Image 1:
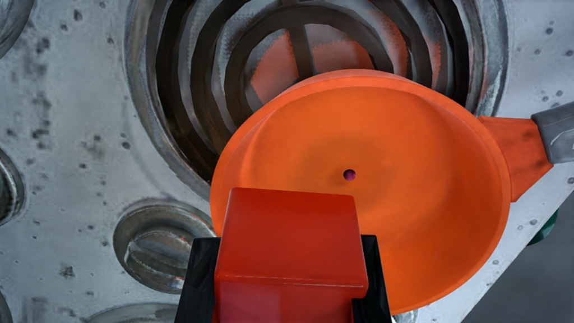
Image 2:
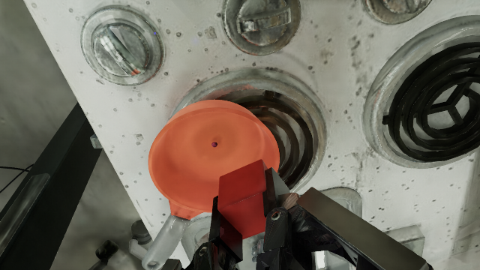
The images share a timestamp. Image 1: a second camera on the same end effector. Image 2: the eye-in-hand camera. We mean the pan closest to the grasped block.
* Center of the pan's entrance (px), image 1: [355, 216]
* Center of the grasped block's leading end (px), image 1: [288, 234]
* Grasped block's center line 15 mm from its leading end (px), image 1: [287, 278]
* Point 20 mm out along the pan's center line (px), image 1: [359, 260]
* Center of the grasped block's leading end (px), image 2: [250, 183]
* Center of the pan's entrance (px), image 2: [215, 165]
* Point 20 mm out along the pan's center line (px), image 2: [216, 185]
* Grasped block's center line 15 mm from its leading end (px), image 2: [251, 199]
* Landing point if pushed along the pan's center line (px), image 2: [246, 162]
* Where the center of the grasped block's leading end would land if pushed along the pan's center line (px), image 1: [294, 186]
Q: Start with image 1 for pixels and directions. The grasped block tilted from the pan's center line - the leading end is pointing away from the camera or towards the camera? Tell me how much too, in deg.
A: 3° towards
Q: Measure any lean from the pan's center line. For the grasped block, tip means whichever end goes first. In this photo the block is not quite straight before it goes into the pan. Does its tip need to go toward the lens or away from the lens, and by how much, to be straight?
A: Away from the lens, 3°
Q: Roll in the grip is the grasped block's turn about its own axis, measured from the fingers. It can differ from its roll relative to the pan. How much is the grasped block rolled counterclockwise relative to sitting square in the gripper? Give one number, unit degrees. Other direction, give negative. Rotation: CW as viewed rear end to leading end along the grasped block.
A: -7
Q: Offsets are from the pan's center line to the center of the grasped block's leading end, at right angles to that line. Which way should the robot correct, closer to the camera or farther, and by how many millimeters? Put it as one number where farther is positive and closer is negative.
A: +11 mm
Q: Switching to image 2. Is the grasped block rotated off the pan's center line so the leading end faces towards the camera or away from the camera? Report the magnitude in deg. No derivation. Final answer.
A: 1° away
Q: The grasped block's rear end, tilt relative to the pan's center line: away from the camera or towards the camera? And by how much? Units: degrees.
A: 1° towards
